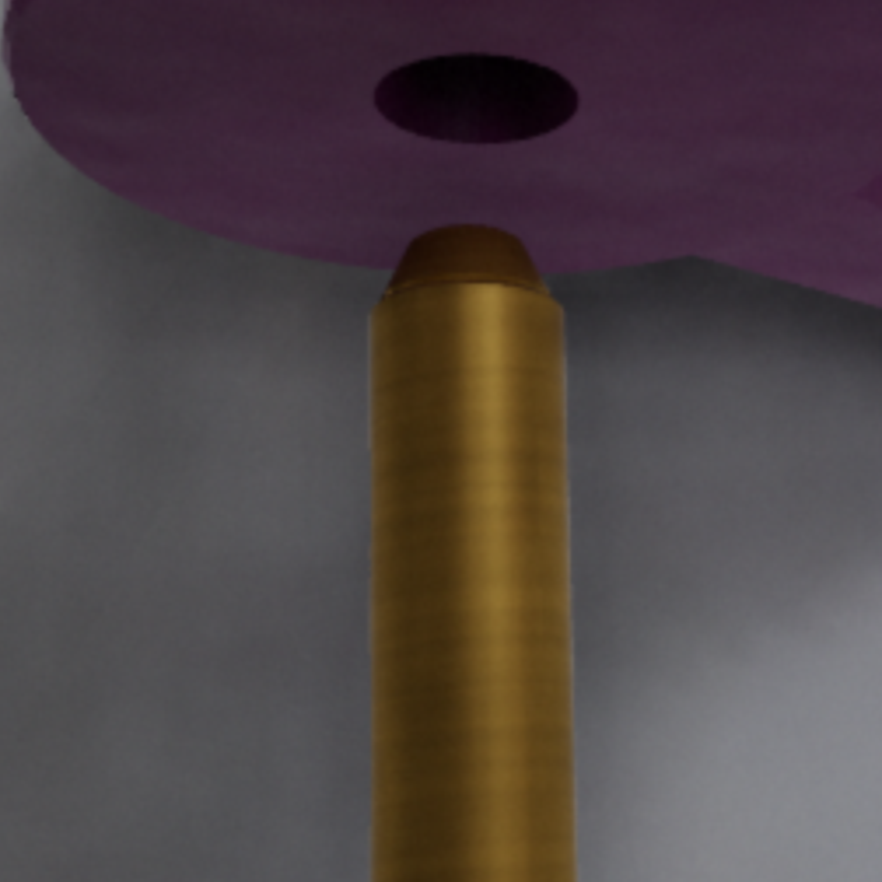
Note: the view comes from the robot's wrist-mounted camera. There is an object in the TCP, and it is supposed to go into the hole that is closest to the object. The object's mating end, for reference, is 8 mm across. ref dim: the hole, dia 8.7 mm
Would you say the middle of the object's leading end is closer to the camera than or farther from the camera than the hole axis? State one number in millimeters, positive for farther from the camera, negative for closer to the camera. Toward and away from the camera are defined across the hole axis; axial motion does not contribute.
0

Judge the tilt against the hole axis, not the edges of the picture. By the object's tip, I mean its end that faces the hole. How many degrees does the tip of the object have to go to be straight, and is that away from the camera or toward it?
2.8°, away from the camera

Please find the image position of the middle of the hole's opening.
(476, 100)

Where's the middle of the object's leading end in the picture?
(465, 240)

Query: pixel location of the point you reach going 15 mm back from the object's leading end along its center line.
(470, 594)

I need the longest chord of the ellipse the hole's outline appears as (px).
205

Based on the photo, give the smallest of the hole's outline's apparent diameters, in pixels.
90

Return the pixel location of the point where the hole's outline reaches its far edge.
(475, 144)

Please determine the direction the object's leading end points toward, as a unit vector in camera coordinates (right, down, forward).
[-0.04, -0.94, 0.34]

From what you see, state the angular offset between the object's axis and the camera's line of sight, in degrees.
69.5

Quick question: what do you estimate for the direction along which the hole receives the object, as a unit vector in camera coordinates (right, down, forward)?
[-0.01, -0.92, 0.39]

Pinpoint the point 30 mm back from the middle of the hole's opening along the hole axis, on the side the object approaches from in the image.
(463, 805)

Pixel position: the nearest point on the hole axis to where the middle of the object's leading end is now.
(473, 239)

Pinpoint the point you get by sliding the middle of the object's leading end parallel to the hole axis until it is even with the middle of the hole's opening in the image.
(468, 101)

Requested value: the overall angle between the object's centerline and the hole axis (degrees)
3.3
